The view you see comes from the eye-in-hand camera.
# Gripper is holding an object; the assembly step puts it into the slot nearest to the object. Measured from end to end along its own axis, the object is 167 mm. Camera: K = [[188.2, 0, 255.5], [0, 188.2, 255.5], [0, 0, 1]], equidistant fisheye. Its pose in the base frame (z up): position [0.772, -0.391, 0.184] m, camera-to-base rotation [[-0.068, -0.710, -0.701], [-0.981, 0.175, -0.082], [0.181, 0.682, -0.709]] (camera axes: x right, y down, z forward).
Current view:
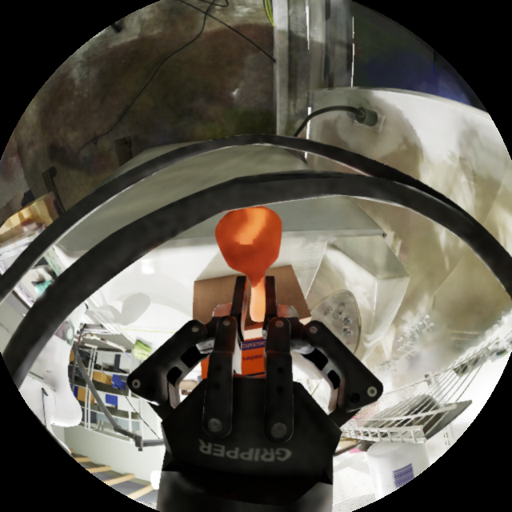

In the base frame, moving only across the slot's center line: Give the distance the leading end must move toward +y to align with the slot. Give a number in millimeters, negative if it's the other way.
+16.4

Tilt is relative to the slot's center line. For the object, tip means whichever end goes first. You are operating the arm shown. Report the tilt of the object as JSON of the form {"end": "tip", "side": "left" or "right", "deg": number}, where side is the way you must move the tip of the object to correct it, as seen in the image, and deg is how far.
{"end": "tip", "side": "left", "deg": 2}

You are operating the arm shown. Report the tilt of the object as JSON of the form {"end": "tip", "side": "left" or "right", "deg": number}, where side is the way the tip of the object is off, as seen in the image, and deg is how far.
{"end": "tip", "side": "right", "deg": 2}

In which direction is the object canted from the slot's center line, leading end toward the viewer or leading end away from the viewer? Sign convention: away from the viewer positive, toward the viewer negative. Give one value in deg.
+9

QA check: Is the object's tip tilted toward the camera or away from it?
The tip is tilted 9° away from the camera.

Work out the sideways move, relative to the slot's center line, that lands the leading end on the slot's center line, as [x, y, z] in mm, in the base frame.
[0.0, 16.4, -1.0]

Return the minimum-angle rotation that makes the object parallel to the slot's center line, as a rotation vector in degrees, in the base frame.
[0, 9, -2]

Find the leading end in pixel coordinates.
(261, 319)

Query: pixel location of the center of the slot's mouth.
(248, 321)

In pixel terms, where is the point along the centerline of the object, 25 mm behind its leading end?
(260, 312)

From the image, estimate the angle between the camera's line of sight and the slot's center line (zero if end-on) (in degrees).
26

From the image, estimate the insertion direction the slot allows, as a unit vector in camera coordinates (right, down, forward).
[0.07, 0.71, 0.70]

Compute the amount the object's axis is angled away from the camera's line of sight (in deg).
17

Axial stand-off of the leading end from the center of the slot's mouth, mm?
Can't tell exactly from this far: probably 0 to 8 mm. A closer look would help.

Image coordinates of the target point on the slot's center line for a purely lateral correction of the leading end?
(247, 320)

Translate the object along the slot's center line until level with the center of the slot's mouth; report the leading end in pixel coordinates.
(261, 320)
